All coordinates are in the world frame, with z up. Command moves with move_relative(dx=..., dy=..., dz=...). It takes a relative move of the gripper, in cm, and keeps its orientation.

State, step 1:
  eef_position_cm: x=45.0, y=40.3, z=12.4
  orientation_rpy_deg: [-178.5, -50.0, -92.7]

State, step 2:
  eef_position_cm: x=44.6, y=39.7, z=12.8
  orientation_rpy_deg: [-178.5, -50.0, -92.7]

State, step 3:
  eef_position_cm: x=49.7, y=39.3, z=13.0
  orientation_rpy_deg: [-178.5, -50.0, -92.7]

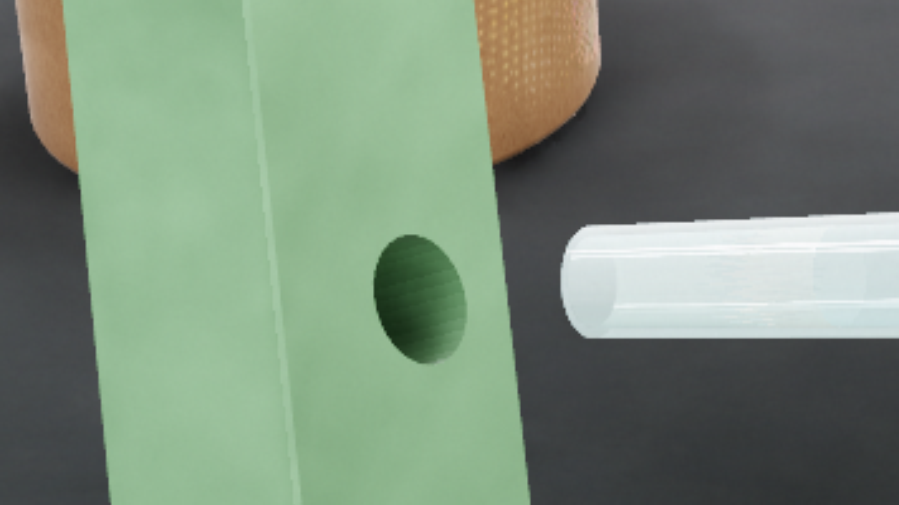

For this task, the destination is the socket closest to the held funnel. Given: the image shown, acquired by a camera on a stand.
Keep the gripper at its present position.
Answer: move_relative(dx=0.0, dy=0.0, dz=0.0)
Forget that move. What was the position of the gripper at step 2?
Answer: x=44.6, y=39.7, z=12.8
